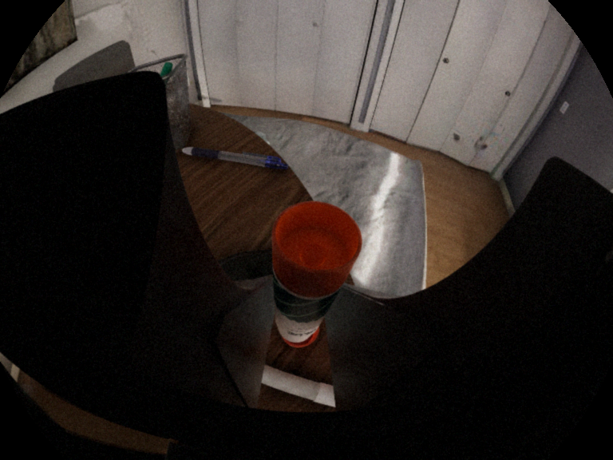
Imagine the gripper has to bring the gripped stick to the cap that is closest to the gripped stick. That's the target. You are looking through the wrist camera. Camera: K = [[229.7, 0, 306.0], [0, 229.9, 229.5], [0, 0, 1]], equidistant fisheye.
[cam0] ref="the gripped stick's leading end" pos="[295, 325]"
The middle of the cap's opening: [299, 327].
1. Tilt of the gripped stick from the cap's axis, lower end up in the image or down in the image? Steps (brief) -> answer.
Lower end at [295, 325]
50 mm back along its center line: [302, 296]
If it were straight, that would be at [299, 311]
The difference has a component of 15.1 px up in the image
At about 2.13 px/mm, that's 15.1 / 2.13 = 7.1 mm
Its upper end leans asin(7.1 / 50) = 8° that way, so its lower end points down in the image
=> Down
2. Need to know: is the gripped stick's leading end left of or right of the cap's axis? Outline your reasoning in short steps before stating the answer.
Lower end at [295, 325], cap at [299, 327]
Gap along the axis ≈ 3.7 mm
Pushed straight in, it lands at [295, 325]
Its miss has a component of 4.0 px left
Scale that way ≈ 1.5 px/mm
Offset = 4.0 / 1.5 = 2.7 mm
=> Left
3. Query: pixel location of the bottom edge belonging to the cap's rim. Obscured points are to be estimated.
[299, 345]
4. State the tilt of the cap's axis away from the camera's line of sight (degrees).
7 deg
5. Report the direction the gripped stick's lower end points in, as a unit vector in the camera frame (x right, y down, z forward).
[-0.11, 0.63, 0.77]
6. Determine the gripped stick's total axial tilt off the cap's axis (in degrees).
8 deg
